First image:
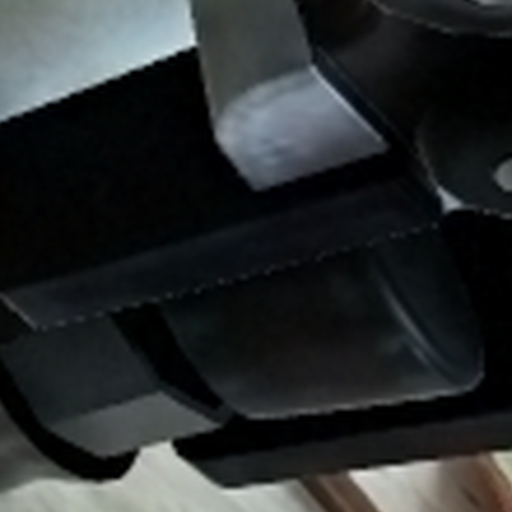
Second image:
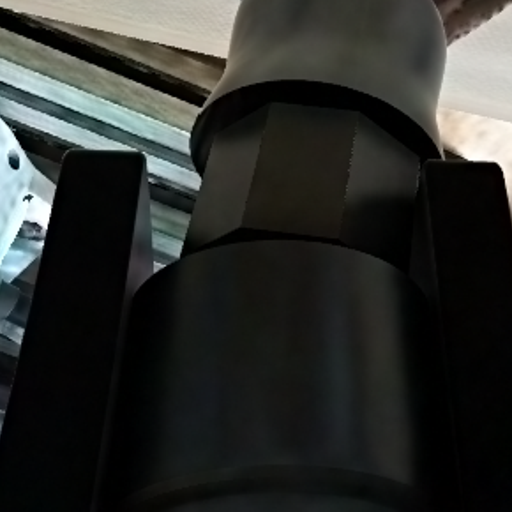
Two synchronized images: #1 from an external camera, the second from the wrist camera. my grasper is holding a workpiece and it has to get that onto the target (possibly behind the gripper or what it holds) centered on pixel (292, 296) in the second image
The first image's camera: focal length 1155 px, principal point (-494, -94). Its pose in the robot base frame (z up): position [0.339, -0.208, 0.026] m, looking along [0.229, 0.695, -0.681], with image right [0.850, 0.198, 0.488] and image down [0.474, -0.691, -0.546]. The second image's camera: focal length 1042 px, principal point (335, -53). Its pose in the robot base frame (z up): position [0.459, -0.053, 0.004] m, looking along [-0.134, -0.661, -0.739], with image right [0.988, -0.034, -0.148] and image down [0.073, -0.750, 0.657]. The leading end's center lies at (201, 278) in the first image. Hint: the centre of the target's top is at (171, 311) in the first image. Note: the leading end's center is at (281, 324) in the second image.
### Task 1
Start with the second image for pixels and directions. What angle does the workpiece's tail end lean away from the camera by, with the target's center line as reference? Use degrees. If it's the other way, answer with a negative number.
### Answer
-1
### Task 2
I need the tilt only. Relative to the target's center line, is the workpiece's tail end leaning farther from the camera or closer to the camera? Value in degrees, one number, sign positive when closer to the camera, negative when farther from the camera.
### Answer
+1
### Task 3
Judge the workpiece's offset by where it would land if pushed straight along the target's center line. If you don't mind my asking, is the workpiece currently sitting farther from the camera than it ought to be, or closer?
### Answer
closer
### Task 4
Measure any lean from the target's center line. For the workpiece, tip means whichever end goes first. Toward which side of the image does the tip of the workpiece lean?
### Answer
Left
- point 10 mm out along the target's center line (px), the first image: (261, 280)
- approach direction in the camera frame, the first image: [-0.49, 0.55, 0.68]
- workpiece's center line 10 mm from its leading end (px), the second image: (278, 440)
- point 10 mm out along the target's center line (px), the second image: (271, 403)
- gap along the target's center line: 4.1 mm
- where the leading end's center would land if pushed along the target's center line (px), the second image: (289, 283)
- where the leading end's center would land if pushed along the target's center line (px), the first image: (166, 291)
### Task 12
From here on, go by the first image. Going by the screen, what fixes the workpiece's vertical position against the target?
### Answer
Bring it lower
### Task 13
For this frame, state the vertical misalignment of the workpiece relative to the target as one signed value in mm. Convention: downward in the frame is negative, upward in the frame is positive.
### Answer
+2.0 mm
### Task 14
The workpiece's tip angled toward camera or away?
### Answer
toward
